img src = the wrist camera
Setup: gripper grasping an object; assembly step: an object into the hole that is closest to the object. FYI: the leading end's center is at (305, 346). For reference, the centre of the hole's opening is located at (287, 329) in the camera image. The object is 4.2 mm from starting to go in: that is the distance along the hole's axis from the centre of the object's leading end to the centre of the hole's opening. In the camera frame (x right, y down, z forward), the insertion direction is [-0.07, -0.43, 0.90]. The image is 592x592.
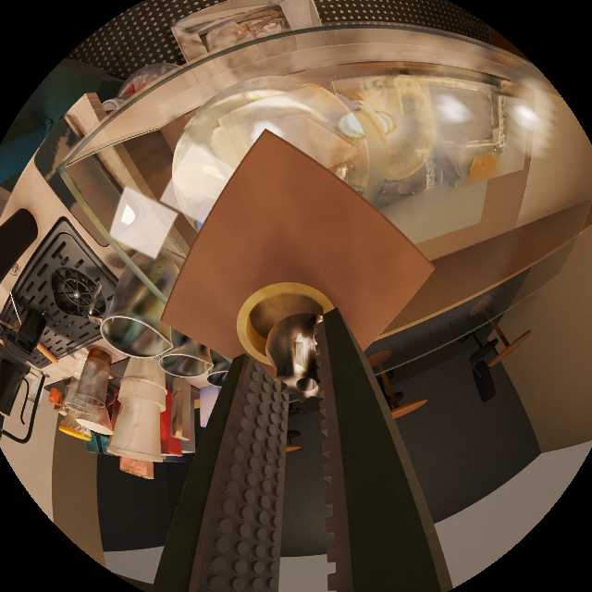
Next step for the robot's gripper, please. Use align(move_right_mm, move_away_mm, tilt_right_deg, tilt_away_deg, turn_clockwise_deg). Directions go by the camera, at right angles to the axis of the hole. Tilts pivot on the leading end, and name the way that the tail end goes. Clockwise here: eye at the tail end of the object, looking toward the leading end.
align(-5.4, -5.1, 5, 0, 0)
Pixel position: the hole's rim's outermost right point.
(328, 324)
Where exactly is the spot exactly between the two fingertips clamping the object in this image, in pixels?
(301, 369)
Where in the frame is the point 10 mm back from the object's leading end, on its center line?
(305, 366)
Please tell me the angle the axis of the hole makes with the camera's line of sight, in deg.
34
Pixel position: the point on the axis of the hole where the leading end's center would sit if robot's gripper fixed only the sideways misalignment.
(288, 336)
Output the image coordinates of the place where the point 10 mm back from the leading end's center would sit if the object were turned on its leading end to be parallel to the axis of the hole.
(308, 365)
